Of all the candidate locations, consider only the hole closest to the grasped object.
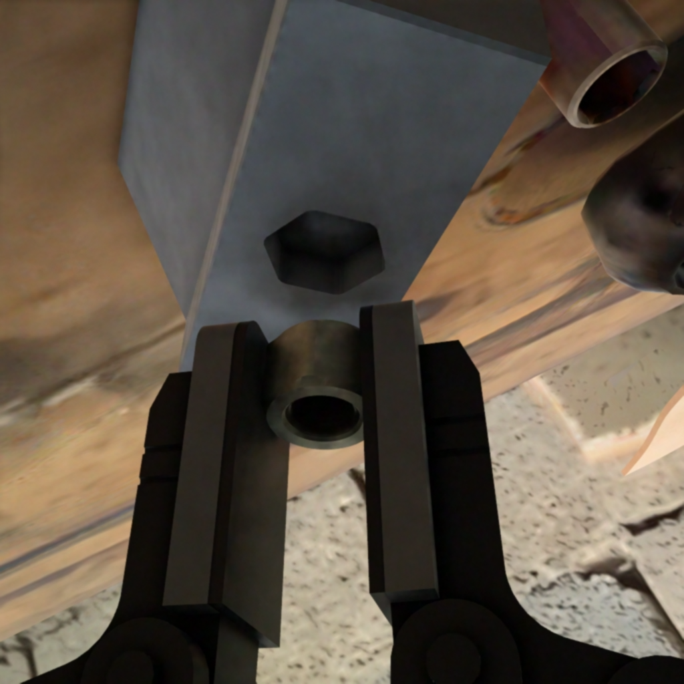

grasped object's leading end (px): (325, 354)
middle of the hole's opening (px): (325, 255)
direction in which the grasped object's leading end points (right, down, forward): [0.03, -0.76, 0.64]
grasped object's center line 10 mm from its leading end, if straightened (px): (323, 416)
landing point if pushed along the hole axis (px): (328, 293)
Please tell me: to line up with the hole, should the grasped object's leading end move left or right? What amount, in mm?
1 mm left
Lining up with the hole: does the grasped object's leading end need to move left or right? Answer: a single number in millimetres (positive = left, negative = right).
1
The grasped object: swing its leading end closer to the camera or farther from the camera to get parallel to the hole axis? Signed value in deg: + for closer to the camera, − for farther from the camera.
4
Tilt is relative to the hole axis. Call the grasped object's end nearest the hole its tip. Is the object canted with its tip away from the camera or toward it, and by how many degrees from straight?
Tip away from the camera, 4°
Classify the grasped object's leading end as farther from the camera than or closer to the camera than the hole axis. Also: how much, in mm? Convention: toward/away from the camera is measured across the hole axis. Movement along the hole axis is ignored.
8 mm farther
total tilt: 5°
